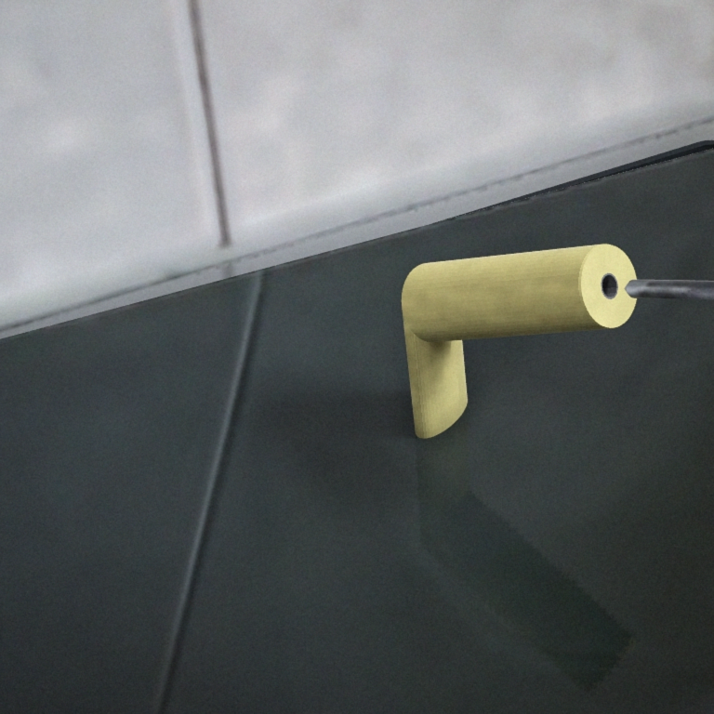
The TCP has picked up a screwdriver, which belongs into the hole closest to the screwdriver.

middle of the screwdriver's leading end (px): [624, 288]
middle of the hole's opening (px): [609, 286]
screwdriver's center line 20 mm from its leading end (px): [688, 289]
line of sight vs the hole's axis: 48 degrees
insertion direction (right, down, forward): [-0.67, 0.05, 0.74]
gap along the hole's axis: 10.6 mm
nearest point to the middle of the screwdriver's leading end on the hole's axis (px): [647, 282]
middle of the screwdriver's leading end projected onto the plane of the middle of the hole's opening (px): [585, 292]
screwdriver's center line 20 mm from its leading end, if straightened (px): [698, 281]

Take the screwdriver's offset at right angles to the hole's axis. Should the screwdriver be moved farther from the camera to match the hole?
Yes

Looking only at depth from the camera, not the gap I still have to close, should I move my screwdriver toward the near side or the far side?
Toward the far side.

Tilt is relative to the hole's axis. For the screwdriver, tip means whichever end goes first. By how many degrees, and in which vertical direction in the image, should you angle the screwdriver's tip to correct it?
4° down

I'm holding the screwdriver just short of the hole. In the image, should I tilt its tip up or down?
Down

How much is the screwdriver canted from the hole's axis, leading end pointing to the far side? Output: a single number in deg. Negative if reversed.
9

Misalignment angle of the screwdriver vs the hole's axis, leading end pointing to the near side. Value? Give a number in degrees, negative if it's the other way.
-9
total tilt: 9 degrees
